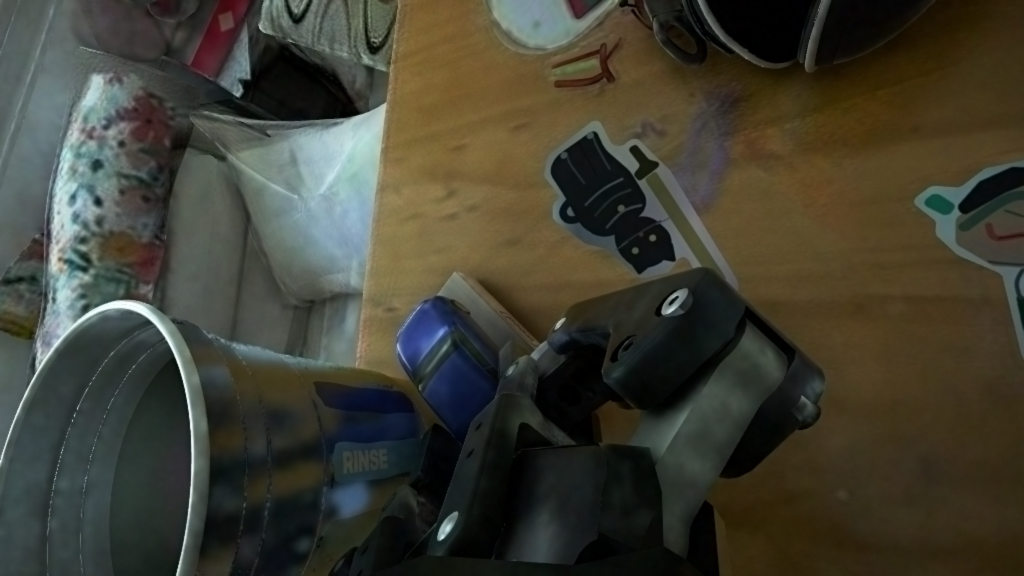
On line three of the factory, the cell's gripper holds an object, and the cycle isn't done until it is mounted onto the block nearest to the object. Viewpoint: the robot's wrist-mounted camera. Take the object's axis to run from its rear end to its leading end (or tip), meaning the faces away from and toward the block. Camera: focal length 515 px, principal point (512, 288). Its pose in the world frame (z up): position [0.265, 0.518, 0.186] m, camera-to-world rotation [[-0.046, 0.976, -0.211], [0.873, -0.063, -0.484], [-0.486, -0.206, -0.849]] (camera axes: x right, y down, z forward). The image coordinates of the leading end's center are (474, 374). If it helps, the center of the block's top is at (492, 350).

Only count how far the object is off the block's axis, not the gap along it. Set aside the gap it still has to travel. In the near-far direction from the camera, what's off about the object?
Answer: It's too far from the camera.

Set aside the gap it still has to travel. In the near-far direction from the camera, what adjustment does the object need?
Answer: Move it nearer the camera.

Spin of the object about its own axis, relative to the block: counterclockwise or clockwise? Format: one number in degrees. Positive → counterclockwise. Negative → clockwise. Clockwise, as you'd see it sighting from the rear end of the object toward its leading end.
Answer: 0

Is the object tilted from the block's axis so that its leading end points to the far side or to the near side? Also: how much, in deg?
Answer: 0°

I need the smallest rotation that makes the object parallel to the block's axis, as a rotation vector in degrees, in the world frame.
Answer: [0, -1, 0]

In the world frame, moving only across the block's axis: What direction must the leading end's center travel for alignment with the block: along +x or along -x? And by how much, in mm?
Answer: -x, 9.9 mm

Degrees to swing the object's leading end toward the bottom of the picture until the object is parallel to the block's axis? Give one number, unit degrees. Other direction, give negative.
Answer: 1

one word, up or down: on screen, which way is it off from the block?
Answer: down

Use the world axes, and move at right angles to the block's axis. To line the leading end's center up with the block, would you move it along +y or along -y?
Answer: +y

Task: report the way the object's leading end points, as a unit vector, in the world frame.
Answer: [-0.02, -0.01, -1.00]

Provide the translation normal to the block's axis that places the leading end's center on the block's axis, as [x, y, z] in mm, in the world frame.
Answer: [-9.9, 2.7, 0.0]
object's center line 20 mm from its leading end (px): (443, 372)
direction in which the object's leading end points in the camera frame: [0.48, 0.19, 0.86]

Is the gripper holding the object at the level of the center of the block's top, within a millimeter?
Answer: no
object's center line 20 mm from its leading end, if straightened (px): (443, 371)
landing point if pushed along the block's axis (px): (484, 375)
